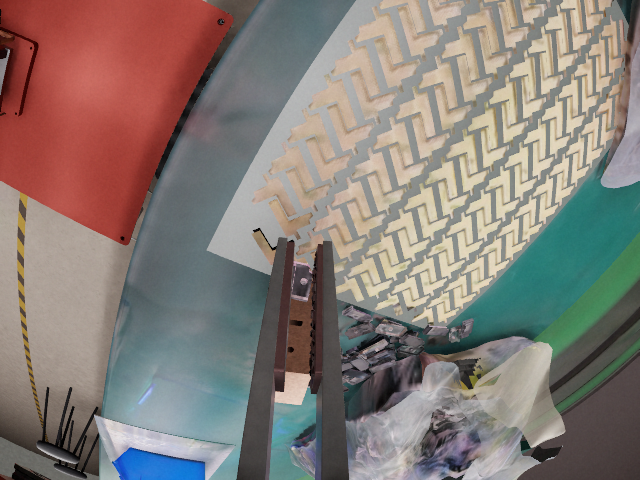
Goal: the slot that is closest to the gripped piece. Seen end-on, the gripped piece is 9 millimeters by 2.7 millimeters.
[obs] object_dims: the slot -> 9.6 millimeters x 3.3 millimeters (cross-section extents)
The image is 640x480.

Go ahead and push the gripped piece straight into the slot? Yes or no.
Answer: No. Swing the gripped piece's rear end 4 degrees away from the viewer, pivoting on its leading end. Roll it 7 degrees anticlockwise, as seen from its rear end. Move the gripped piece 2.1 mm toward the viewer. Then push it straight in.
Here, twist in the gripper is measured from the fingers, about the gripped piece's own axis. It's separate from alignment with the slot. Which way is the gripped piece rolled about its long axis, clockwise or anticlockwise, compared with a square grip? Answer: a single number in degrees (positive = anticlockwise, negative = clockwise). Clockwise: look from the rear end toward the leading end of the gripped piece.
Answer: -8
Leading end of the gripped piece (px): (298, 298)
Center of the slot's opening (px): (292, 322)
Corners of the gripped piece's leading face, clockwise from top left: (289, 293), (308, 298), (307, 302), (287, 298)
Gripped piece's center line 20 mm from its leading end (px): (303, 267)
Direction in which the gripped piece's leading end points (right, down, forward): [-0.16, 0.76, 0.63]
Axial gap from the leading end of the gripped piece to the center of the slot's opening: 15.2 mm
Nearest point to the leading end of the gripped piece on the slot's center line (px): (297, 301)
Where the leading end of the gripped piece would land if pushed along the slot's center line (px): (293, 319)
